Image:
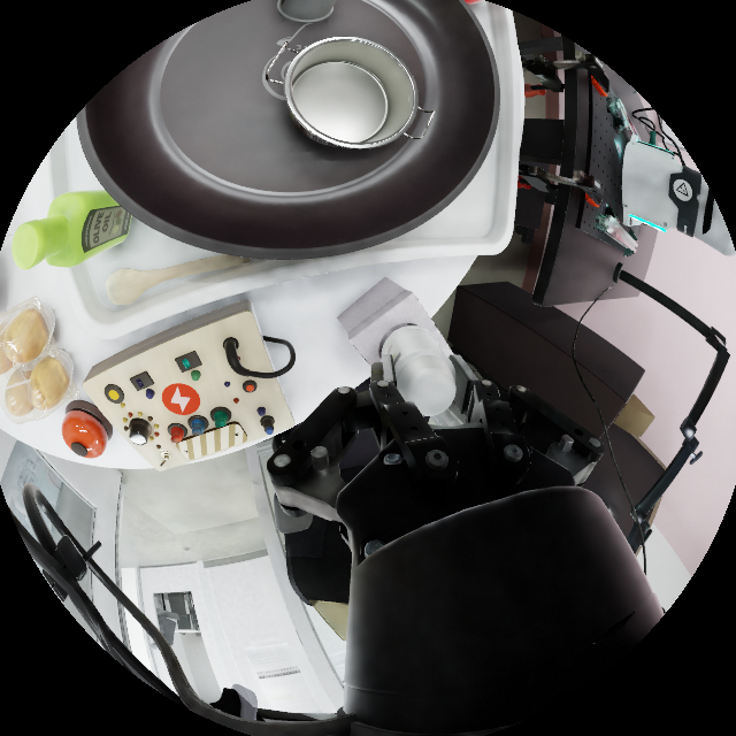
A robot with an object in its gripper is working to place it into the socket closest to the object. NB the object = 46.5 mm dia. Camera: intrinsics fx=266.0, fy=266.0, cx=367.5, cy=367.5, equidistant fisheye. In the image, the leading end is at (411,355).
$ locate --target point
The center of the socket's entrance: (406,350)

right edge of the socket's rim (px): (432,349)
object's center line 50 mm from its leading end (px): (424,380)
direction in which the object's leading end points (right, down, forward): [0.00, -0.34, 0.94]
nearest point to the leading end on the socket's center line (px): (414,360)
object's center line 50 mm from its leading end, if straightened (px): (433,382)
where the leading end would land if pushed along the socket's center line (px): (403,345)
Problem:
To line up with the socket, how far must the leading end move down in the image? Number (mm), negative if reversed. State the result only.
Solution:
4.2
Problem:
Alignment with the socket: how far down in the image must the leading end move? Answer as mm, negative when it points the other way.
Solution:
4.2
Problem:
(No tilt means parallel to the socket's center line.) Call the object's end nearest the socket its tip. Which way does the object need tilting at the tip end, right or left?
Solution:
Left
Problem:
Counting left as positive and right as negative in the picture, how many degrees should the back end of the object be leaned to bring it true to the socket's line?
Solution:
-6°
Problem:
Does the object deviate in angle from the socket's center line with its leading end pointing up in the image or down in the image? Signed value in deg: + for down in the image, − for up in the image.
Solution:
2
